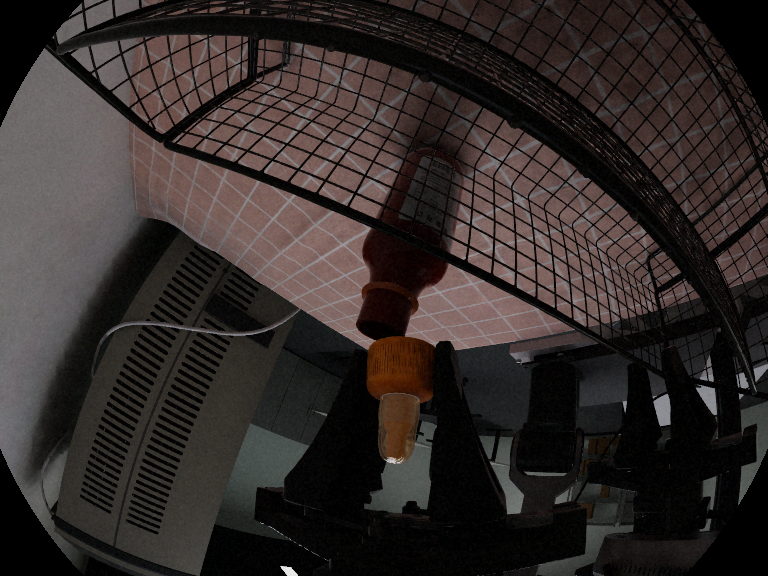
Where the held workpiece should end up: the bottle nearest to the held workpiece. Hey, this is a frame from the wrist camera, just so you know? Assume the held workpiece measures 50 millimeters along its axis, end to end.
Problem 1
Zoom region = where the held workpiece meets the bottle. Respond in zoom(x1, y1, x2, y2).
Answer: zoom(250, 240, 490, 480)
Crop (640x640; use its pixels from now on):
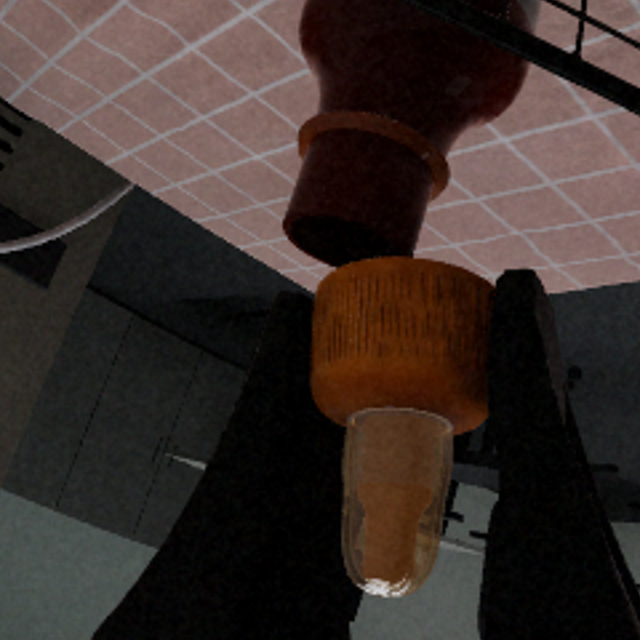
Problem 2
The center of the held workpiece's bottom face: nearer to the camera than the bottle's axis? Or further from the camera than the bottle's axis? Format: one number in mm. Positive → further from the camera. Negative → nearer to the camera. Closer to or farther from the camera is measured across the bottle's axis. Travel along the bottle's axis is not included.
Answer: -3.8
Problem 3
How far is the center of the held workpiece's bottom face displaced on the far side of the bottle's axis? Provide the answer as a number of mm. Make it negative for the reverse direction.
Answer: -3.8
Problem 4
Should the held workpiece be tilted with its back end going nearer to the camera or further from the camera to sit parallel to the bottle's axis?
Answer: Further
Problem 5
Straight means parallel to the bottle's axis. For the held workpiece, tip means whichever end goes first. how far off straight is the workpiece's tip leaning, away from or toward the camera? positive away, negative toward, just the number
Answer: +8°
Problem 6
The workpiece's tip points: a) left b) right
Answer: a
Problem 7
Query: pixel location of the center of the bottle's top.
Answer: [345, 246]
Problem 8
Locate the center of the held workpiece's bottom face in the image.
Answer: [409, 303]
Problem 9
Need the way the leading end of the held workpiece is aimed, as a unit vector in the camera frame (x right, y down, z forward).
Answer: [0.11, -0.77, 0.63]
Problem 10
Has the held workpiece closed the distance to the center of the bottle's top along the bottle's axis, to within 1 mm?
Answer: No
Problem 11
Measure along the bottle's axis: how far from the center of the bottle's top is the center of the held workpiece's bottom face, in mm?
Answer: 8.3 mm
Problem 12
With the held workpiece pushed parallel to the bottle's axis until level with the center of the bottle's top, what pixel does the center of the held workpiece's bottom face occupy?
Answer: [421, 260]
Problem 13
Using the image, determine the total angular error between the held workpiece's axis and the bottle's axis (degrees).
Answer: 12
